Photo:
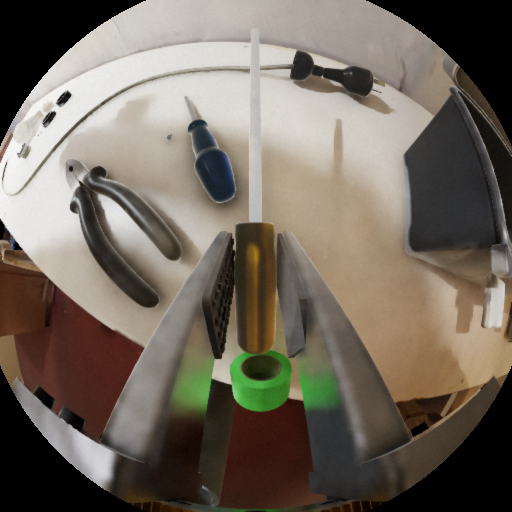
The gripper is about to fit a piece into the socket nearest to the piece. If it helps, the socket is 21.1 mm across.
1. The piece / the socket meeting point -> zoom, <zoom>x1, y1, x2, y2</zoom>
<zoom>190, 210, 400, 420</zoom>
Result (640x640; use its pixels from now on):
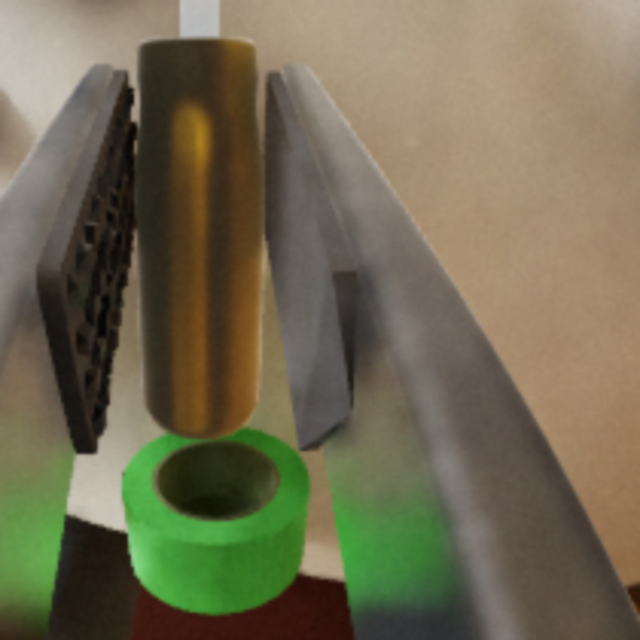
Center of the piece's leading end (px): (200, 417)
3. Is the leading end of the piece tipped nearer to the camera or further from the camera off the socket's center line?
Nearer
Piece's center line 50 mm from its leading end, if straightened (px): (190, 139)
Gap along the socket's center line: 10.3 mm
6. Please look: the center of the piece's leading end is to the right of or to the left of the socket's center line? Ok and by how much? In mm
Left, 2.3 mm
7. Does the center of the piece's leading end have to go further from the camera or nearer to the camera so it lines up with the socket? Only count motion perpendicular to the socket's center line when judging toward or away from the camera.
Nearer
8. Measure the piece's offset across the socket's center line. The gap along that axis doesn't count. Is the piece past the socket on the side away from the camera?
Yes
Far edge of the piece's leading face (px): (200, 392)
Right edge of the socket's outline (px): (274, 474)
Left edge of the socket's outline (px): (156, 479)
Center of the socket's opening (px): (215, 477)
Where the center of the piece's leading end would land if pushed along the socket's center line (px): (202, 460)
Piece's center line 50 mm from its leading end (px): (198, 137)
